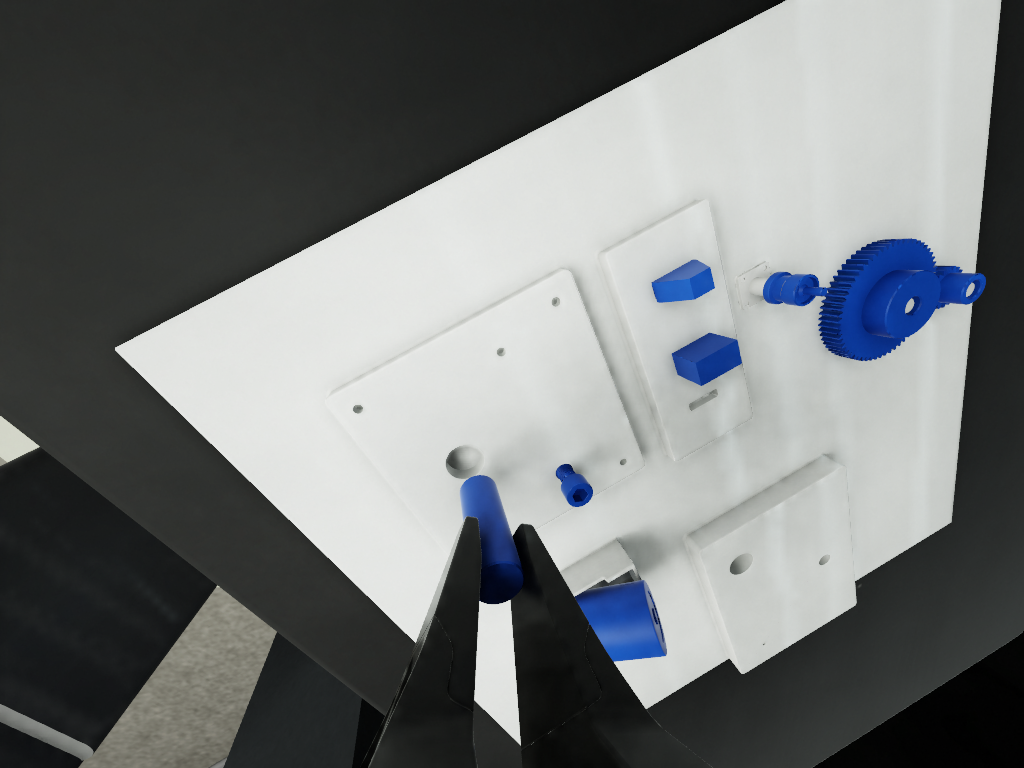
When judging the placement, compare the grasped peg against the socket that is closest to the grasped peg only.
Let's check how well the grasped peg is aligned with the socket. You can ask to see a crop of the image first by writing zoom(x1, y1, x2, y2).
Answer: zoom(400, 420, 610, 630)
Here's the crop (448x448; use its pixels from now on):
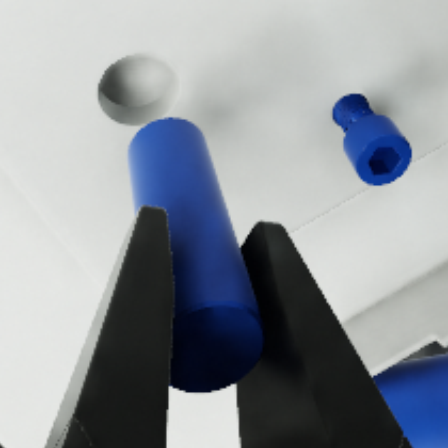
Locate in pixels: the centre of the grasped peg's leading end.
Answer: [167, 151]
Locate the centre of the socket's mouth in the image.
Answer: [139, 90]
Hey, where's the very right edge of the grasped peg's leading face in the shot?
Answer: [206, 141]
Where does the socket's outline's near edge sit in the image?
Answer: [131, 55]
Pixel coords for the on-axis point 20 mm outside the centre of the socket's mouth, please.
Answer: [150, 147]
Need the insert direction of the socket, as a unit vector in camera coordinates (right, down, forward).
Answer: [-0.23, -0.33, 0.92]
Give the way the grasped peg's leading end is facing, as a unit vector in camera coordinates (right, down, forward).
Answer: [-0.21, -0.28, 0.94]
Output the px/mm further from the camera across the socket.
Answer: 4.1
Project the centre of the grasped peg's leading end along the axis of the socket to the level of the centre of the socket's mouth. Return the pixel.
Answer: [159, 117]
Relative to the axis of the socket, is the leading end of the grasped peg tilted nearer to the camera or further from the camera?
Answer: further
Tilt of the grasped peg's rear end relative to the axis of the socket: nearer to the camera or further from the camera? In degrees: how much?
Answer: nearer, 3°
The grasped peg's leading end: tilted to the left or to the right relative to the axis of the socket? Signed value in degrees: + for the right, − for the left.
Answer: 0
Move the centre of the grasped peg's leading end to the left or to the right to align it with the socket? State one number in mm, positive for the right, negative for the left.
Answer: -2.9
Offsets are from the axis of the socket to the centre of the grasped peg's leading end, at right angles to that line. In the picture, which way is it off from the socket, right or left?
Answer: right
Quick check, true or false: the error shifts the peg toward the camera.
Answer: False
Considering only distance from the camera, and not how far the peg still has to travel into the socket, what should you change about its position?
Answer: Move it closer to the camera
